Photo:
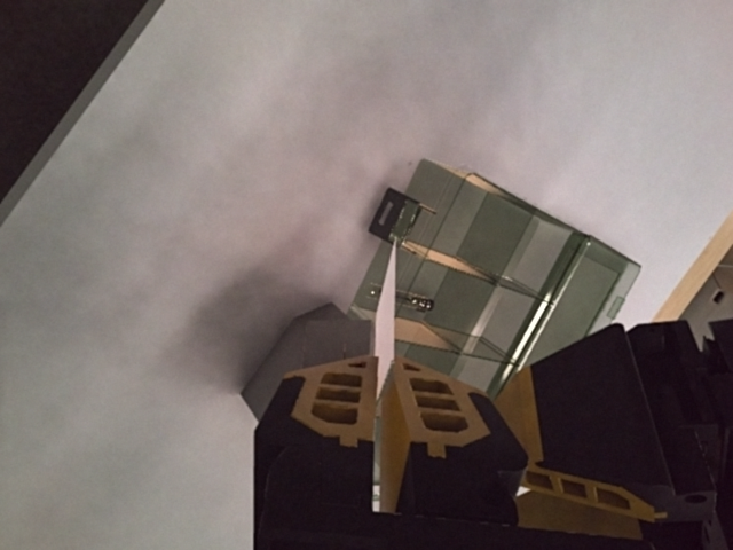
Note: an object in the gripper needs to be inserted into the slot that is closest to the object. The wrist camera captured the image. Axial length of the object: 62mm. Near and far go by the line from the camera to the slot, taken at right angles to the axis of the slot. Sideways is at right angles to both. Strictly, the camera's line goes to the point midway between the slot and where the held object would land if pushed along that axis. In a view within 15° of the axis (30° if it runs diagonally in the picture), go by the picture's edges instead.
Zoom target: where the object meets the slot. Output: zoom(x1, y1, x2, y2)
zoom(240, 230, 480, 470)
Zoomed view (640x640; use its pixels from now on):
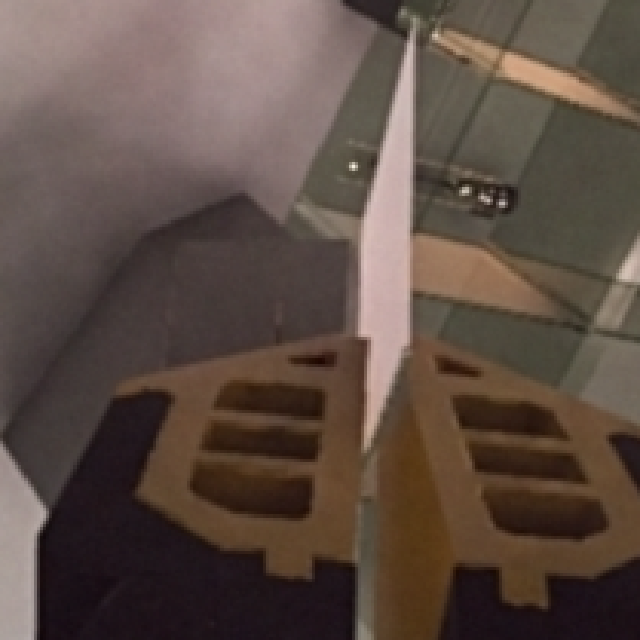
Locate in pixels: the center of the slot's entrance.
[278, 416]
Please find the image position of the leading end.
[360, 355]
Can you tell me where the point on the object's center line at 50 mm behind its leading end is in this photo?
[402, 216]
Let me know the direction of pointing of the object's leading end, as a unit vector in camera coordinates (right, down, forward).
[-0.08, 0.45, 0.89]
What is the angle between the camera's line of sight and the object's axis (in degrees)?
19°
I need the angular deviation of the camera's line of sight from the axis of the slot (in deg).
21°
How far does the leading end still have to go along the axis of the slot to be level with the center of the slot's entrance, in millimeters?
30.4 mm
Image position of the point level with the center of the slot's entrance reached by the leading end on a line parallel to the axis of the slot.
[382, 424]
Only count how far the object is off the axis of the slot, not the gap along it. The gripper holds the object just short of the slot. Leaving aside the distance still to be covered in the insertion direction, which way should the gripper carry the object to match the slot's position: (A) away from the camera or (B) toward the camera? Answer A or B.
A
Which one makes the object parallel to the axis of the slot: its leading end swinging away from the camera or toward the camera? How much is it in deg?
toward, 7°
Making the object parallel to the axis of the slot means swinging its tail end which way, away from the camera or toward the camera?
away
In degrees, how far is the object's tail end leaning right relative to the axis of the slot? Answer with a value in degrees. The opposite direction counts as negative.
10
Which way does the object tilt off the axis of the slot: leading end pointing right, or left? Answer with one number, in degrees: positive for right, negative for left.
-10
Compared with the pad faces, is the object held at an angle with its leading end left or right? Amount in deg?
left, 1°
